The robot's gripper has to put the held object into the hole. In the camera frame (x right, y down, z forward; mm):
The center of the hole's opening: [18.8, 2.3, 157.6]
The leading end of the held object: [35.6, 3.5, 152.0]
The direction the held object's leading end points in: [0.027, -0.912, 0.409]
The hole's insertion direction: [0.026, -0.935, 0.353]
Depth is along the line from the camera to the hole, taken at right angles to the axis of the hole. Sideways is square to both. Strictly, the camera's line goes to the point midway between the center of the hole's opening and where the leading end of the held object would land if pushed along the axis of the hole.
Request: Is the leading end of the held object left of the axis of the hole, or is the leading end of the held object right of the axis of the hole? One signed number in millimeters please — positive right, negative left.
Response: 17.4
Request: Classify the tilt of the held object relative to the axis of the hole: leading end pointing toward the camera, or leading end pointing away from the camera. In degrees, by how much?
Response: away, 3°
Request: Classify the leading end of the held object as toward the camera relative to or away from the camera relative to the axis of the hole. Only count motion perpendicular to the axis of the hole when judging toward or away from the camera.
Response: toward
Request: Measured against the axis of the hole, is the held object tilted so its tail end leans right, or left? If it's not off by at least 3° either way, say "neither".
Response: neither
